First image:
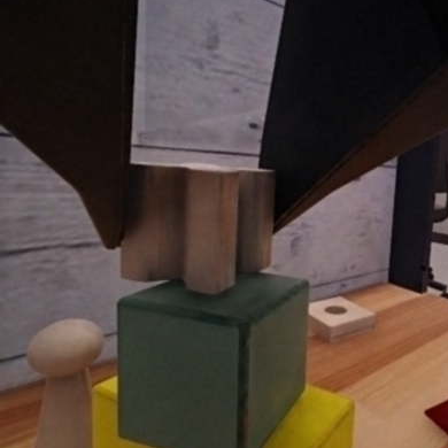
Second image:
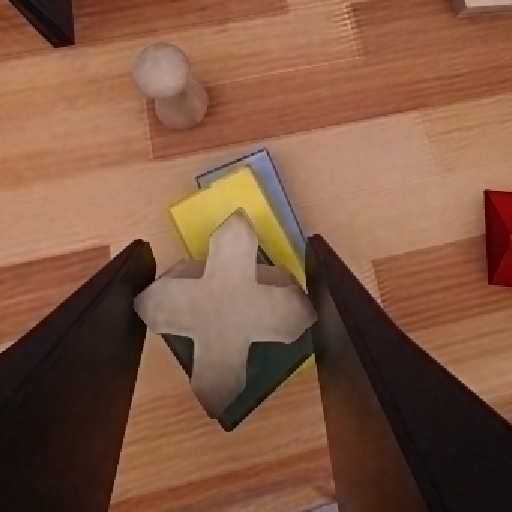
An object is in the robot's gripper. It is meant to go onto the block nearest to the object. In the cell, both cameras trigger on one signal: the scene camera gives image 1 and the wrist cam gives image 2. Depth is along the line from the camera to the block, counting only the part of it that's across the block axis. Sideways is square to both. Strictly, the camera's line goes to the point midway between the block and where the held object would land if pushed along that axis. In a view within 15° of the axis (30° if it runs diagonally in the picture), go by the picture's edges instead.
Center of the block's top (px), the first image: [225, 286]
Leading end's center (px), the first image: [203, 271]
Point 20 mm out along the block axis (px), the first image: [228, 196]
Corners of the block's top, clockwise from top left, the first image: [113, 297], [212, 263], [312, 278], [245, 322]
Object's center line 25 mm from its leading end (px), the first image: [206, 166]
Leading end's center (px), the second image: [231, 282]
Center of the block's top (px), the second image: [240, 331]
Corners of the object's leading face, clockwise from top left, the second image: [156, 278], [240, 205], [306, 287], [221, 367]
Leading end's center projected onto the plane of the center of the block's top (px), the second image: [231, 282]
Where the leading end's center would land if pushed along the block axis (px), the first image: [203, 275]
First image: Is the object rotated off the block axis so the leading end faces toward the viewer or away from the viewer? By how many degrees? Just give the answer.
Away, 2°
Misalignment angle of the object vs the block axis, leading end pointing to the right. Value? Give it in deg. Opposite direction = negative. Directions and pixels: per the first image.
0
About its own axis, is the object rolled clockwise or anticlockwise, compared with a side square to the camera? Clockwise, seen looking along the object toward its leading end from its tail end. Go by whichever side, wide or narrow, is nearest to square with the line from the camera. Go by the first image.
Clockwise
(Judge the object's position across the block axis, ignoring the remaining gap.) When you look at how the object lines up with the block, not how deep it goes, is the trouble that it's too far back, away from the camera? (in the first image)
Yes
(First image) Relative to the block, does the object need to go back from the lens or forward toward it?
Forward toward the lens, 9.3 mm.
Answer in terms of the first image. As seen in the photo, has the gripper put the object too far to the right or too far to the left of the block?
It has put it too far to the left.
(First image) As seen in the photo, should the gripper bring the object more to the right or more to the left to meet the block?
It should bring it more to the right.
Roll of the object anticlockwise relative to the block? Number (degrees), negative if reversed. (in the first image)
2
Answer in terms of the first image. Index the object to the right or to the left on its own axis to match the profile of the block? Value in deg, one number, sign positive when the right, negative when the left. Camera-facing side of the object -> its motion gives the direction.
-2
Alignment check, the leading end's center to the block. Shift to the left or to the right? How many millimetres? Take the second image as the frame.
Right, 2.2 mm
